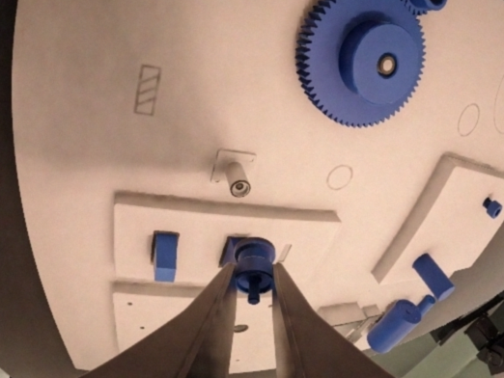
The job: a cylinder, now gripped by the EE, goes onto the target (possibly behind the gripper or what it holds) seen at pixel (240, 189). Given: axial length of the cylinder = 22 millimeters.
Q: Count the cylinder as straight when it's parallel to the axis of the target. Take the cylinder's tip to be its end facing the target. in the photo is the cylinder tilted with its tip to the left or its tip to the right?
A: right

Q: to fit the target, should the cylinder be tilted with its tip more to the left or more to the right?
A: left

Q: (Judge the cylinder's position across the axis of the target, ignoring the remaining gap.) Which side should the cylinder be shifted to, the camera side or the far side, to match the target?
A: The camera side, 9 mm.

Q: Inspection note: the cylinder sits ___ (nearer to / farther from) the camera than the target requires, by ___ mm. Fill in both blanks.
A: Farther from, 9 mm

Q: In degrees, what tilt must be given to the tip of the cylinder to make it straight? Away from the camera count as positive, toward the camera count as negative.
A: -4°

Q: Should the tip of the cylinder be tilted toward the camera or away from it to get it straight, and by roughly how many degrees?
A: Toward the camera, 4°
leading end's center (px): [254, 250]
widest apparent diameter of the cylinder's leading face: 41 px
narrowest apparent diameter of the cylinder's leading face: 28 px
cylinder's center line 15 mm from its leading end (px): [254, 283]
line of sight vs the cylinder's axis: 46°
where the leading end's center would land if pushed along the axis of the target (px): [240, 208]
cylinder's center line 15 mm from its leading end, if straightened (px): [265, 283]
